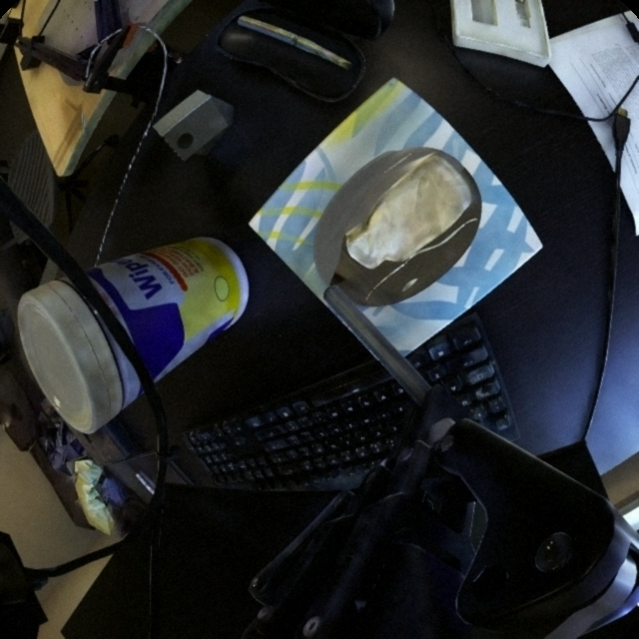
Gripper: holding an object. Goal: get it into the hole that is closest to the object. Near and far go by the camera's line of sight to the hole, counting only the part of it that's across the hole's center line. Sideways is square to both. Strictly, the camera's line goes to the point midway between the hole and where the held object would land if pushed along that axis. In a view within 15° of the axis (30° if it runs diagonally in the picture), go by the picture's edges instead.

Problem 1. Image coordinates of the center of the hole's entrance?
(185,141)

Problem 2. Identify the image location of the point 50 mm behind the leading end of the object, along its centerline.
(399,367)

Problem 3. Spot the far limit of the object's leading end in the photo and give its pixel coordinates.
(330,291)

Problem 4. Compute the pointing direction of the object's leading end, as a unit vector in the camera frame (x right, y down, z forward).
[-0.62, -0.71, 0.32]

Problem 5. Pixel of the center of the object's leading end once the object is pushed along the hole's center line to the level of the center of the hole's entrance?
(180,140)

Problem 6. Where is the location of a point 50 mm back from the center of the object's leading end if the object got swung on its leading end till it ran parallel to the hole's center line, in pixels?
(400,367)

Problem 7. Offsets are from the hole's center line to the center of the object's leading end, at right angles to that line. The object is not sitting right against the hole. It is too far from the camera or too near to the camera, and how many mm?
Too near to the camera, by 3.3 mm.

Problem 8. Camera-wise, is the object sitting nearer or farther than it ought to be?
nearer

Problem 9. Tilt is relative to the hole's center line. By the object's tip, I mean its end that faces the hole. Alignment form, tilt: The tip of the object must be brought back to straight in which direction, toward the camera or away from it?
The tip must be brought back 2° toward the camera.

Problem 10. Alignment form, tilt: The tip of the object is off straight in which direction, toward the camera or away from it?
The tip is off straight by 2° away from the camera.

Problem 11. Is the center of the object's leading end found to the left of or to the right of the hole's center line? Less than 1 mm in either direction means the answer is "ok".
Left
